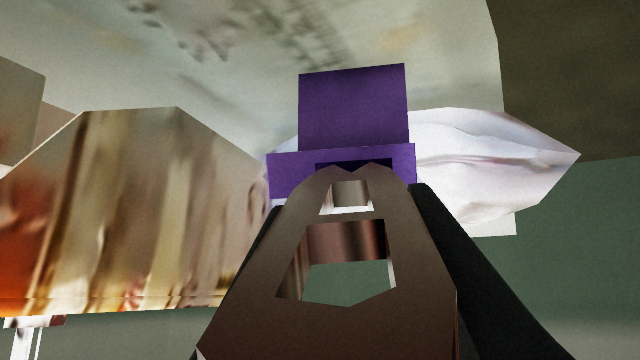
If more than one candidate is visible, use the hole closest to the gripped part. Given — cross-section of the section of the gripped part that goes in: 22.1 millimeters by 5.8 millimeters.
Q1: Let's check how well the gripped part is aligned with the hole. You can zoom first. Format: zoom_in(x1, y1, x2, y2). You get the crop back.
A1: zoom_in(220, 90, 420, 290)
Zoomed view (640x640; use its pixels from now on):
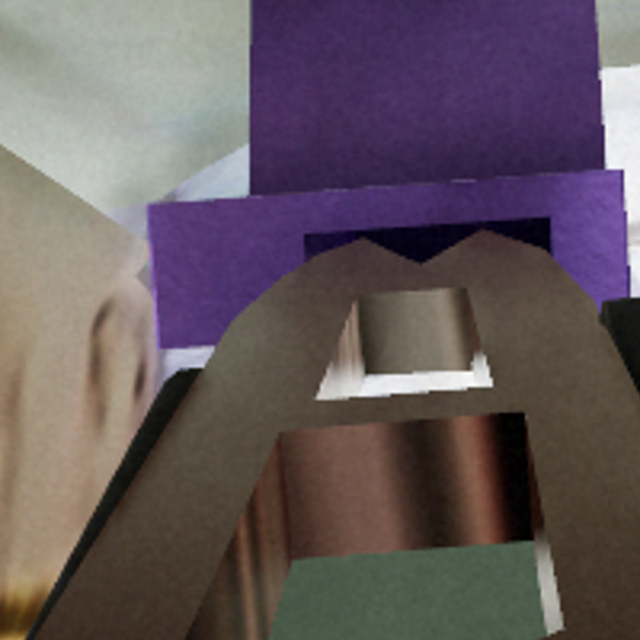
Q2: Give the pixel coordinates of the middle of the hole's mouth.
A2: (427,264)
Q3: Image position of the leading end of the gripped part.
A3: (423,263)
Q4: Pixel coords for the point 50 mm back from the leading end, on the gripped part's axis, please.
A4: (413,392)
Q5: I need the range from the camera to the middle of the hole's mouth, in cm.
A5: 12.6 cm
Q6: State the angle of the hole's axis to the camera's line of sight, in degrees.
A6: 6 degrees
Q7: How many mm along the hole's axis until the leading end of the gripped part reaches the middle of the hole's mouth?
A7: Unclear from nearly end-on: roughly 0 to 9 mm. A side view would help.
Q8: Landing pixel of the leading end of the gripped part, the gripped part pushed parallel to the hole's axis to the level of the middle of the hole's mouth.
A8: (427,262)
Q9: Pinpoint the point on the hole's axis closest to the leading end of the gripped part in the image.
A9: (423,266)
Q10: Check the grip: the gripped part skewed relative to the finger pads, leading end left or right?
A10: right
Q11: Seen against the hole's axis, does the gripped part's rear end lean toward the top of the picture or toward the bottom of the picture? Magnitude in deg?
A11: down, 6 degrees
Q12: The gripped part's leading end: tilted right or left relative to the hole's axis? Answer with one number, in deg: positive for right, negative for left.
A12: -5
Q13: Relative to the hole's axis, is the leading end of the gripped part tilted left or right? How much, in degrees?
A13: left, 5 degrees
